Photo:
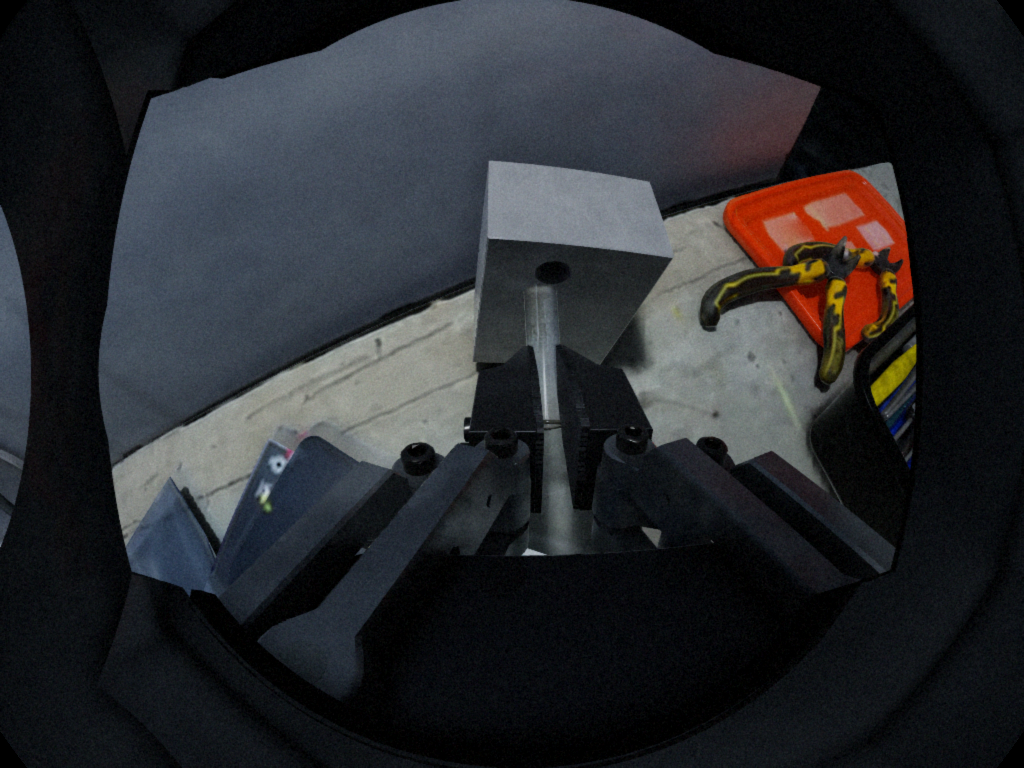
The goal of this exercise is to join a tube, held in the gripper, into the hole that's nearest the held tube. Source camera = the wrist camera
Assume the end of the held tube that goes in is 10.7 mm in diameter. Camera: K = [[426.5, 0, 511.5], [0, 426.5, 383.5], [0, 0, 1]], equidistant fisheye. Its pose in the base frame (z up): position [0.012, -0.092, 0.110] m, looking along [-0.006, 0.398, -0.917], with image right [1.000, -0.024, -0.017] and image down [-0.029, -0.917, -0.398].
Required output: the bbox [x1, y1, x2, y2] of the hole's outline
[534, 261, 571, 283]
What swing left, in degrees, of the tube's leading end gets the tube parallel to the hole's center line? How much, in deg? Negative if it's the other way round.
+1
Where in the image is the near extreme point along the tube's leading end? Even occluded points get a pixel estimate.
[539, 283]
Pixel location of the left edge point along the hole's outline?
[534, 274]
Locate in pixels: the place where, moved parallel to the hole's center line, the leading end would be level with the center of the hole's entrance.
[539, 289]
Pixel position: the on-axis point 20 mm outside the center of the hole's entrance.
[558, 327]
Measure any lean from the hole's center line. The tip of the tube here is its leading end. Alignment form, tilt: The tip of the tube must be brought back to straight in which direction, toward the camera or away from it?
The tip must be brought back 7° away from the camera.
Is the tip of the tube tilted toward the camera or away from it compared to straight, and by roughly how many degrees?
Toward the camera, 7°
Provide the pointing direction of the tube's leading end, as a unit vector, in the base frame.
[0.00, 0.99, 0.12]
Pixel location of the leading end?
[540, 291]
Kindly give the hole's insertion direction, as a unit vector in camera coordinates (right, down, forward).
[-0.02, -0.92, 0.40]
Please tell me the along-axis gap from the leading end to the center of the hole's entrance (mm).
1.1 mm
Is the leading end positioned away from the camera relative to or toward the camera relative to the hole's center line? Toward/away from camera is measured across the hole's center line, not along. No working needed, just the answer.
away
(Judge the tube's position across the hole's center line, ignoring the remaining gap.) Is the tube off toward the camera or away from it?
away
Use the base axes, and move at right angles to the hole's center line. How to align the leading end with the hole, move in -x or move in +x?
+x
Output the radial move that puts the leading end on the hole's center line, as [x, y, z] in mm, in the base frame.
[3.7, 0.0, 8.4]
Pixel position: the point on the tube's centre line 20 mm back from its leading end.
[543, 349]
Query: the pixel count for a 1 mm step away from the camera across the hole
2.0
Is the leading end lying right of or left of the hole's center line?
left
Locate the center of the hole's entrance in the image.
[552, 272]
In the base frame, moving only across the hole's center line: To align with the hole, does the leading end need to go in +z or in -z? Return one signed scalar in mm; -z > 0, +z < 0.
-8.4
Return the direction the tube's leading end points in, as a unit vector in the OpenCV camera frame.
[-0.03, -0.96, 0.28]
